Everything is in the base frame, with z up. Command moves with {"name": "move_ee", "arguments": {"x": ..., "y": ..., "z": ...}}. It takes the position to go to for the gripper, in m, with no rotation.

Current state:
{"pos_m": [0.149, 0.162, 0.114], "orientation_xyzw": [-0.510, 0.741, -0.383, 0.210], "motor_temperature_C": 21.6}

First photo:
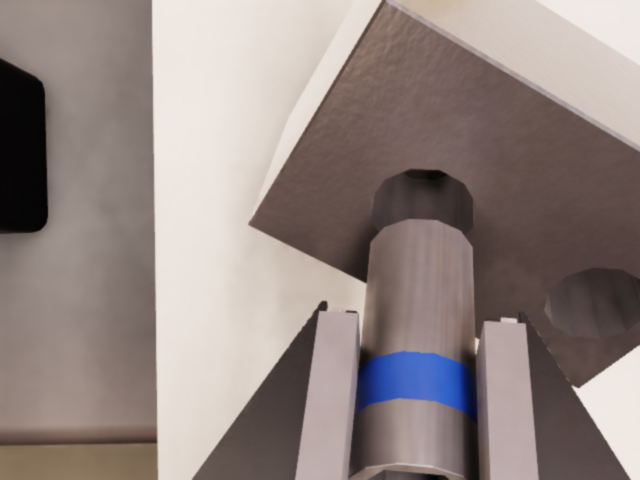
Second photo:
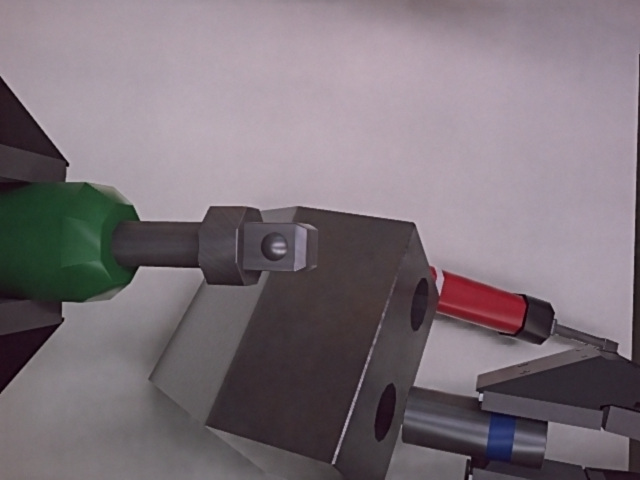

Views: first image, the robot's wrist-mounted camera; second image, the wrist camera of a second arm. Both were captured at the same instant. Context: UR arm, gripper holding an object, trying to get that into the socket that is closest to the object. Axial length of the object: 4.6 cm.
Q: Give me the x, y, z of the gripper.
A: [0.149, 0.162, 0.114]

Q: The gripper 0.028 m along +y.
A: {"name": "move_ee", "arguments": {"x": 0.149, "y": 0.190, "z": 0.114}}
